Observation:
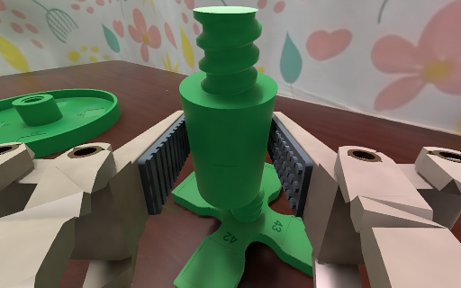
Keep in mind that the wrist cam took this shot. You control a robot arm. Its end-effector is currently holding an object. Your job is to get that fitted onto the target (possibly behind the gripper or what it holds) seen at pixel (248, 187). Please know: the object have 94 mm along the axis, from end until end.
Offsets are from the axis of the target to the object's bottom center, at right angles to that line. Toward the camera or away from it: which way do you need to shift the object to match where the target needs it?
Away
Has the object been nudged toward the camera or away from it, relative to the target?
Toward it
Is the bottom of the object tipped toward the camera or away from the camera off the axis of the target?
away
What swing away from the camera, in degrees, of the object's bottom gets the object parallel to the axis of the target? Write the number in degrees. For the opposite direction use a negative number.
-7
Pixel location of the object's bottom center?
(228, 180)
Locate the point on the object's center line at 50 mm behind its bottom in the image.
(228, 117)
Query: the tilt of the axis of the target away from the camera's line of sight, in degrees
43 deg
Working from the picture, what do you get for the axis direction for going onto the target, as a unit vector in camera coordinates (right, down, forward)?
[-0.02, 0.83, 0.56]
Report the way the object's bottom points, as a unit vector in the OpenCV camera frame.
[0.00, 0.75, 0.66]
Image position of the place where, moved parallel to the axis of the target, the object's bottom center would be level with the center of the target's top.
(228, 192)
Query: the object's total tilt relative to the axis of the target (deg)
7 deg
